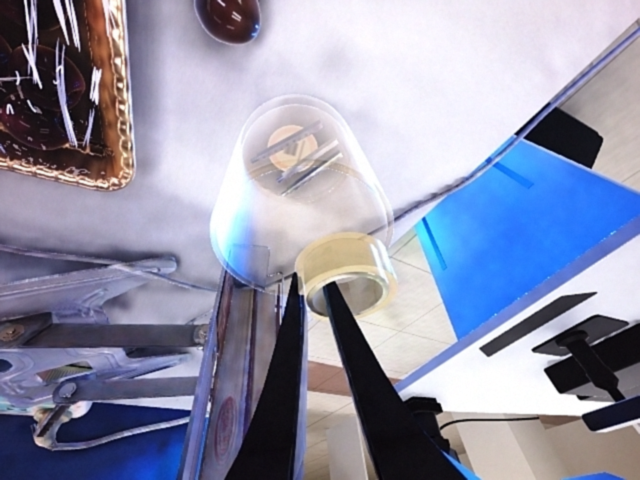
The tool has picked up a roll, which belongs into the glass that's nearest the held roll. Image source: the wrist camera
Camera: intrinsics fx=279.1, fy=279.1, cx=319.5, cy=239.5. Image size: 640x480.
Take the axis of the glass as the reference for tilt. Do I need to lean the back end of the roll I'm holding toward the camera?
Yes.
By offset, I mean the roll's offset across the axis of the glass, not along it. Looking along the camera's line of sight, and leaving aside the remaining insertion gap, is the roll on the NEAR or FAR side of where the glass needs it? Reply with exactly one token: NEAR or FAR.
FAR
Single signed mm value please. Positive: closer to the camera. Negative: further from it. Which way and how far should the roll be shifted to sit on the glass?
10
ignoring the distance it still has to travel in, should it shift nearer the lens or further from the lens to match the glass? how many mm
nearer the lens, 10 mm
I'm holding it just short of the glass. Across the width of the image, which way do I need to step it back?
To the left.
